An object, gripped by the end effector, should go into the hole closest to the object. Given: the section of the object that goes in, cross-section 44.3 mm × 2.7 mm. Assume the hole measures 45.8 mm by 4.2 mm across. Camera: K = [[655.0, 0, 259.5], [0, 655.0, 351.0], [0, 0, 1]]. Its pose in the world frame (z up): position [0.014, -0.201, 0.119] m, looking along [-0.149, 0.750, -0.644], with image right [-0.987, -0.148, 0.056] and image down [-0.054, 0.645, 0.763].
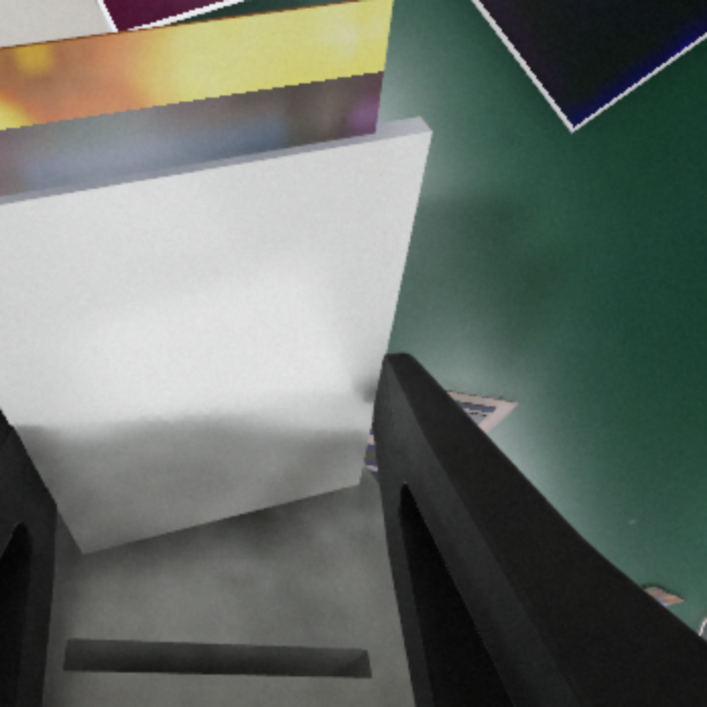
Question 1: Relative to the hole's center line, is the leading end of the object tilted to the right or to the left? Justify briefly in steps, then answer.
Leading end at (223, 511)
50 mm back along its center line: (197, 281)
If it were straight, that would be at (350, 288)
The difference has a component of 149.8 px to the left
At about 9.74 px/mm, that's 149.8 / 9.74 = 15.4 mm
Its rear end leans asin(15.4 / 50) = 18° that way, so its leading end points to the right
Answer: right
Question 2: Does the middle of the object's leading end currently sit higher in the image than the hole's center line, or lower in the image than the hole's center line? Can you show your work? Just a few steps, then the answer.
Leading end at (223, 511), hole at (227, 659)
Gap along the axis ≈ 7.0 mm
Pushed straight in, it lands at (212, 530)
Its miss has a component of 126.3 px toward the top of the picture
Scale that way ≈ 6.41 px/mm
Offset = 126.3 / 6.41 = 19.7 mm
Answer: higher
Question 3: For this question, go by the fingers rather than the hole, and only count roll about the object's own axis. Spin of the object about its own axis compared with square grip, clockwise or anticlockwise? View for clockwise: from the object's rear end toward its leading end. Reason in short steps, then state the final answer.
Across its leading end, its midline runs from (85, 545) to (353, 478)
Square in the fingers, that would run from (85, 519) to (359, 502)
So it's rolled about 11° anticlockwise
Answer: anticlockwise
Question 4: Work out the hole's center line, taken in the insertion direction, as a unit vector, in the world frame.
[0.15, 0.99, 0.00]
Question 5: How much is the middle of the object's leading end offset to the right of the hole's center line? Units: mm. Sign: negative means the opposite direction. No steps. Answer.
-3.1
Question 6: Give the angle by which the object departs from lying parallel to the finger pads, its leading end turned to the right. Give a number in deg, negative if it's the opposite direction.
0
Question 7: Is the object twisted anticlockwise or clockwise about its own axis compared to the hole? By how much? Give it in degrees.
12 degrees anticlockwise
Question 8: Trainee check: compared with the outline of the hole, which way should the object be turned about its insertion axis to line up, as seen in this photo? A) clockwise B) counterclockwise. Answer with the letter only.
A
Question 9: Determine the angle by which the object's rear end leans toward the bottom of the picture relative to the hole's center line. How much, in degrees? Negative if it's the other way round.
2
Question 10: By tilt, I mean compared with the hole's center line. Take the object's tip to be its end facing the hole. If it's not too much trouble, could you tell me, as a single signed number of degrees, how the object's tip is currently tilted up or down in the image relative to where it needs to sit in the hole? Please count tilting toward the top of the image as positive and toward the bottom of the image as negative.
+2°
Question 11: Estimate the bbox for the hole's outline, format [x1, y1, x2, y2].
[62, 638, 372, 678]
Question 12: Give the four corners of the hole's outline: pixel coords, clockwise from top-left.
(67, 638), (367, 649), (372, 678), (62, 671)
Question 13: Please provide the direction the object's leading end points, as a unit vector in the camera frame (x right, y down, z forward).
[0.01, 0.64, 0.77]
